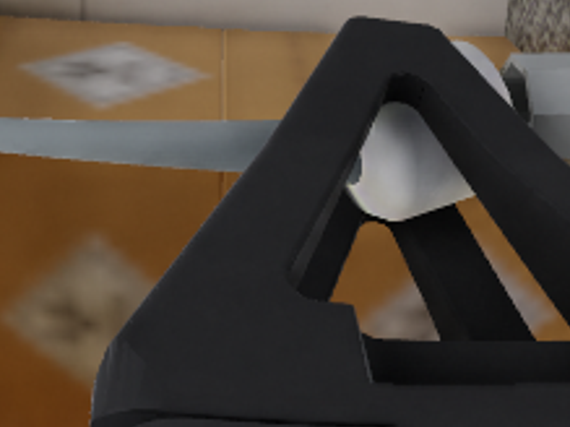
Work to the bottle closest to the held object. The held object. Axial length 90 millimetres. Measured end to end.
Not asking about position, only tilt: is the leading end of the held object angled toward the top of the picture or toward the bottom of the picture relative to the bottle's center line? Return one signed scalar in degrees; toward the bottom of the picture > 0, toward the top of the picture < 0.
-13
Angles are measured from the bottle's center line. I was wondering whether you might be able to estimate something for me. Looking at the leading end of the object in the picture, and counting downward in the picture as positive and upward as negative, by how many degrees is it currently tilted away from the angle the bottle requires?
-13°
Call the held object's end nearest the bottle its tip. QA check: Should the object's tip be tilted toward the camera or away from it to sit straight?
The tip should be tilted 17° toward the camera.
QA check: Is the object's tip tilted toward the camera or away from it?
The tip is tilted 17° away from the camera.
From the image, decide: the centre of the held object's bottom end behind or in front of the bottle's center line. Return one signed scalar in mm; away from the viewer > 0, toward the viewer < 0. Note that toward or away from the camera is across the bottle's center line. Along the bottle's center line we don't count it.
-0.2
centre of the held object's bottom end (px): x=469, y=115
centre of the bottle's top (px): x=512, y=114
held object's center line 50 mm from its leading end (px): x=172, y=194
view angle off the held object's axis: 57°
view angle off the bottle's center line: 71°
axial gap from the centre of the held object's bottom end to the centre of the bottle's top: 7.4 mm
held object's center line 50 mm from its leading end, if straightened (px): x=154, y=110
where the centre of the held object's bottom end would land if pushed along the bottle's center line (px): x=512, y=115
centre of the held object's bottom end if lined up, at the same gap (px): x=469, y=115
